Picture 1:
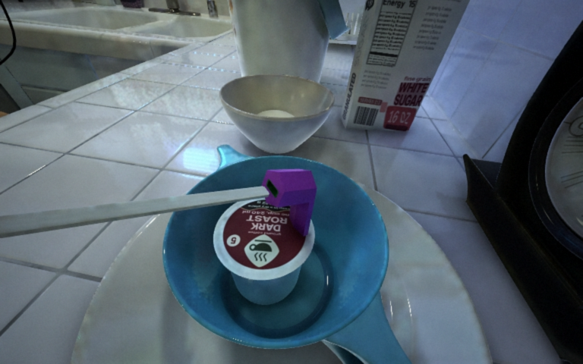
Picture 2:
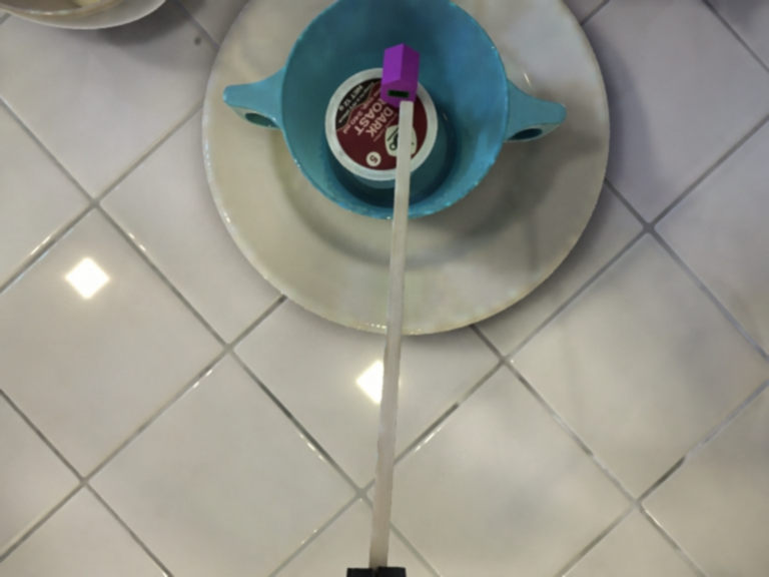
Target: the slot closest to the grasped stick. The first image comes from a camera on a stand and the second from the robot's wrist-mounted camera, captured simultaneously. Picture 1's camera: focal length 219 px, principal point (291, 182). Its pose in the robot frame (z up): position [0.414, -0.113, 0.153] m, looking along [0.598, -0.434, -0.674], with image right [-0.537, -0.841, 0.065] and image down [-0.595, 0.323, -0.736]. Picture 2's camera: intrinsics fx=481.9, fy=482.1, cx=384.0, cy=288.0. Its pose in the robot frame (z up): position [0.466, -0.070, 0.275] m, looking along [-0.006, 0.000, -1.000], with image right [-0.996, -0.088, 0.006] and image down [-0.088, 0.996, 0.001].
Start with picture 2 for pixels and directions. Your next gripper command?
Shift the grasped stick 3.4 mm left and 1.7 mm away from the camera. Then slide it straight in.
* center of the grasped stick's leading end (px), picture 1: (266, 191)
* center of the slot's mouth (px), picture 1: (272, 188)
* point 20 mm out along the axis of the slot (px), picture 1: (220, 193)
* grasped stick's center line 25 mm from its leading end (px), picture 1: (190, 201)
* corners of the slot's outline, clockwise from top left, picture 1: (269, 180), (277, 191), (275, 196), (266, 185)
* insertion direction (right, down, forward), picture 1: [0.77, -0.06, 0.63]
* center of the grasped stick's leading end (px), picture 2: (406, 102)
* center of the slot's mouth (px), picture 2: (398, 93)
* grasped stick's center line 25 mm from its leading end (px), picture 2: (402, 161)
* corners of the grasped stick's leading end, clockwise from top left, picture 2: (400, 100), (413, 101), (413, 104), (400, 102)
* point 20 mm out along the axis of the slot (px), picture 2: (394, 139)
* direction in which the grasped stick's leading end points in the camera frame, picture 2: [0.07, -0.95, 0.32]
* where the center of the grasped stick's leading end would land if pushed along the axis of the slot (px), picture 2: (407, 91)
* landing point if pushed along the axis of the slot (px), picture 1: (278, 190)
